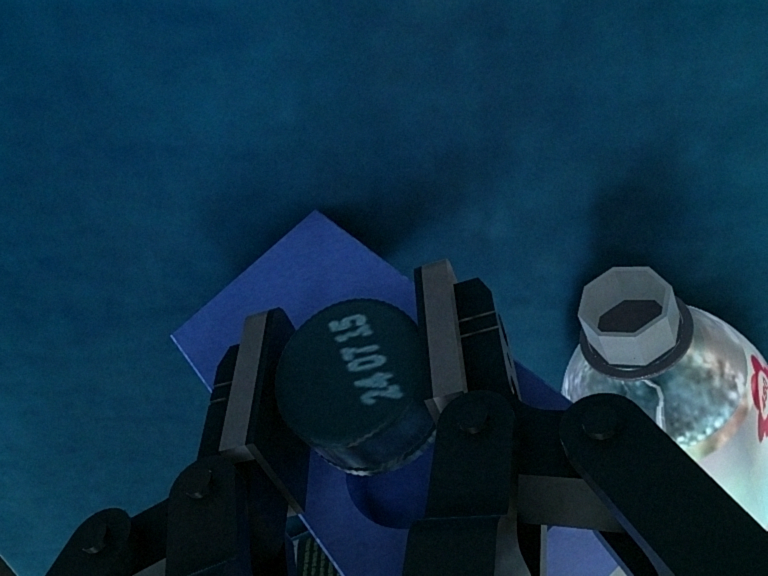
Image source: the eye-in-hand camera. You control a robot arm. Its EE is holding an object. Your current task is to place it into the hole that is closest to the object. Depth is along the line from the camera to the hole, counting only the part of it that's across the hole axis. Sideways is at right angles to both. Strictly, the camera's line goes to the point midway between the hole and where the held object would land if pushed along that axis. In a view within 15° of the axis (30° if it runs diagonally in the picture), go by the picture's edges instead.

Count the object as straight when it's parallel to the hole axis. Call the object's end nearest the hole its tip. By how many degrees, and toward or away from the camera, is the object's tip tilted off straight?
14.7 degrees, away from the camera.
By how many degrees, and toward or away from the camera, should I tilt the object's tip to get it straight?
14.7 degrees, toward the camera.
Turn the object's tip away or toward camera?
toward
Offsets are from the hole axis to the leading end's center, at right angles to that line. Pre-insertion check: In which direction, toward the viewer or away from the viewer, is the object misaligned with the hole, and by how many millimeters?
Away from the viewer, 6.3 mm
